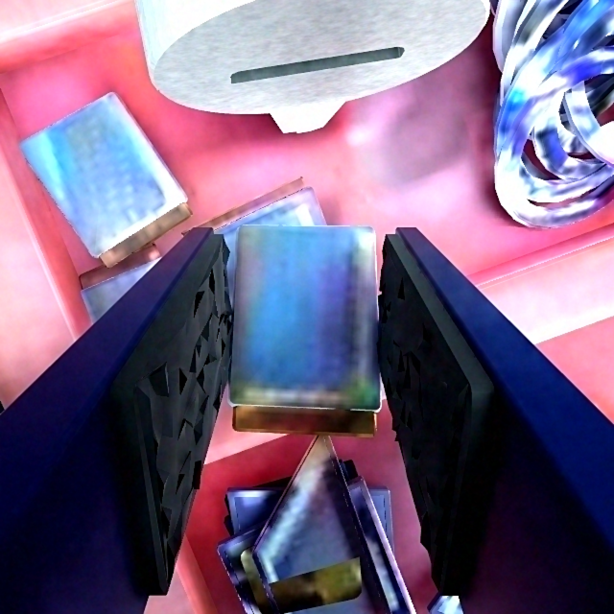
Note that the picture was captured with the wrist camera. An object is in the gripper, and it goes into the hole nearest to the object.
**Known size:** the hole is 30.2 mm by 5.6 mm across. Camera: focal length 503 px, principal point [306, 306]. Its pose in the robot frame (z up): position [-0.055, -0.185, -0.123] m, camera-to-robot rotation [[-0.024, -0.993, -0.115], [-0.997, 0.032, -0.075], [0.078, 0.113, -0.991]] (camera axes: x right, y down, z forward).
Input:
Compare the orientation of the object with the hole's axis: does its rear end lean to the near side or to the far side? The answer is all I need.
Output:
Near side
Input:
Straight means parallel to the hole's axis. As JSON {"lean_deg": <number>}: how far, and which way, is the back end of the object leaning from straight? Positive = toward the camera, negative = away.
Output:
{"lean_deg": 21}
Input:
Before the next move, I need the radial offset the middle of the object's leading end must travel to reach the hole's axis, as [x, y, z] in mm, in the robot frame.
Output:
[0.7, -5.0, 11.0]
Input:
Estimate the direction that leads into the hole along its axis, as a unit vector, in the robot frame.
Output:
[0.99, 0.14, 0.00]
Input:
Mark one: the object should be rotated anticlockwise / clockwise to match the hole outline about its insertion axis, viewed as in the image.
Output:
anticlockwise
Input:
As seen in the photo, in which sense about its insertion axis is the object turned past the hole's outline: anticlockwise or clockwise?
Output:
clockwise
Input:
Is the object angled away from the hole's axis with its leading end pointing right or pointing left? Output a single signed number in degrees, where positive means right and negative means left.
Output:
8
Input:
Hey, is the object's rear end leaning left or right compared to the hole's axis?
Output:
Left
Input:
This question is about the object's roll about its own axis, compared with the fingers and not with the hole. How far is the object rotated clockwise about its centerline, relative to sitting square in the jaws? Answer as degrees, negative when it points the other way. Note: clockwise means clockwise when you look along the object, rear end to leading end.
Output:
7
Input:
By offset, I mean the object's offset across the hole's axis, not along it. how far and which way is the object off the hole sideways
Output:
6.3 mm left
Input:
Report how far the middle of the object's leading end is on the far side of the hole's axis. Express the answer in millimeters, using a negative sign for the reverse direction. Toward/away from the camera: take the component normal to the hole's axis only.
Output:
10.3
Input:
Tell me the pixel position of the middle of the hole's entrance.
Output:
[317, 65]
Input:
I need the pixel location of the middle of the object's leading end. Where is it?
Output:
[307, 223]
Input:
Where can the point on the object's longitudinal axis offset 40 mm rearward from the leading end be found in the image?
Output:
[307, 432]
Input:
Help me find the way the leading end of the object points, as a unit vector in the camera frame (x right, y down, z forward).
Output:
[0.00, -0.97, 0.23]
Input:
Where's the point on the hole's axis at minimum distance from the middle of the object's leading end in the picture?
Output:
[341, 215]
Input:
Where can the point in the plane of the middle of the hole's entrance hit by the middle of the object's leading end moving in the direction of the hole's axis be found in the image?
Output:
[285, 89]
